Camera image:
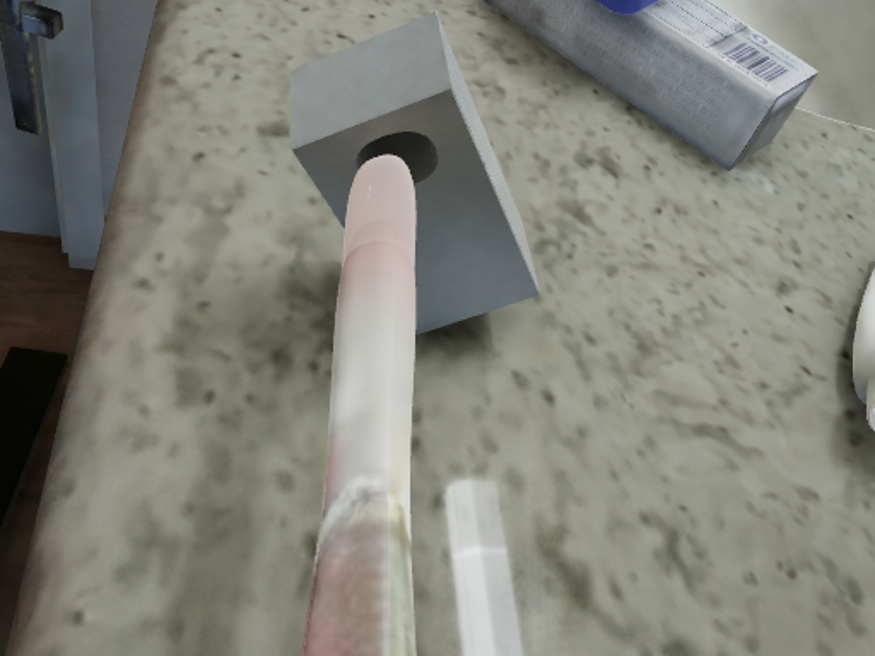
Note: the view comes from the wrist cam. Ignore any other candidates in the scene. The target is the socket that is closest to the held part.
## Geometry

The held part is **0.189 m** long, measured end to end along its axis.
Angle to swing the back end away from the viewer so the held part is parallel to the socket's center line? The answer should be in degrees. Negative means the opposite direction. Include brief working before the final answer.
If it were straight, the held part would be seen about 39° from end-on
It's seen about 35° from end-on
Its back end leans 39 - 35 = 4° toward the viewer, so its leading end points away from the viewer
Answer: 4
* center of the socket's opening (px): (397, 161)
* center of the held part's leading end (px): (383, 165)
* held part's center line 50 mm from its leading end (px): (372, 374)

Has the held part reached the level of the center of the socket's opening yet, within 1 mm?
yes
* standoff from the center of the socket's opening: 0.7 mm
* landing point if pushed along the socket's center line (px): (383, 163)
